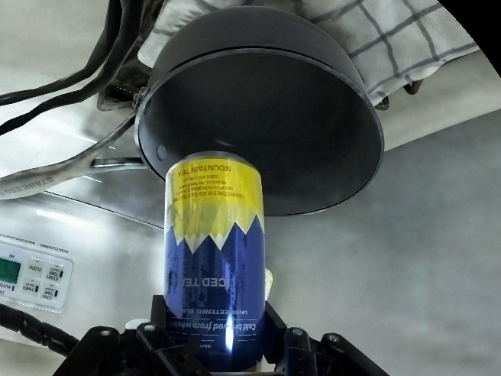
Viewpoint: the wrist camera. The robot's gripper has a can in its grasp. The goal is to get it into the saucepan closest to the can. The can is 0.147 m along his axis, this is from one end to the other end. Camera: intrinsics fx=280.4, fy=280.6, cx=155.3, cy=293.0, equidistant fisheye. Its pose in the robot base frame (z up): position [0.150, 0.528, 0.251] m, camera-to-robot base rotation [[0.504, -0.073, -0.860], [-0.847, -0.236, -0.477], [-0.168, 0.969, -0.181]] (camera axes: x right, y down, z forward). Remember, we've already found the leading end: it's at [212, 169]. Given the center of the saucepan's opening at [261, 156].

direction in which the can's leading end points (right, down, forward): [0.03, -1.00, 0.04]
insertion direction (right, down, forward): [0.17, -0.97, 0.18]
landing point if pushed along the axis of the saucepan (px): [214, 148]
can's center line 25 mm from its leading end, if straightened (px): [209, 204]

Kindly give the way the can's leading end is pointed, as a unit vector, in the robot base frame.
[0.05, 0.19, -0.98]

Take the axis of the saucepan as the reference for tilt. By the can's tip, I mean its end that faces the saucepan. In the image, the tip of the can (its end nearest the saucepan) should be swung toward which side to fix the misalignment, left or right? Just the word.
right

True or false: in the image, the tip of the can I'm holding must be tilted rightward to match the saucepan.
True

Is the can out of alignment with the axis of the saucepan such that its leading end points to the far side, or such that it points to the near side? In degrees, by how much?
10° to the near side

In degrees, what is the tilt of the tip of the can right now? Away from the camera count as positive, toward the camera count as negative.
-10°

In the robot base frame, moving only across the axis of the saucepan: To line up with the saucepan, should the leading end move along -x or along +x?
+x

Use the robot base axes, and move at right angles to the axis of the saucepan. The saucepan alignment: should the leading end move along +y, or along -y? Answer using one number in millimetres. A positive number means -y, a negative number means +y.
25.5

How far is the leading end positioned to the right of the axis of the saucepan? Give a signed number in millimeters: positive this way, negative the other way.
-30.3

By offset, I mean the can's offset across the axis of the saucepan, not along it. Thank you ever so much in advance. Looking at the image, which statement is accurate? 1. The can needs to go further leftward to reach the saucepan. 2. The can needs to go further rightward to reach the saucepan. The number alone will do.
2

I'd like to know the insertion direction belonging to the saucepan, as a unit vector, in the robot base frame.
[0.00, 0.00, -1.00]
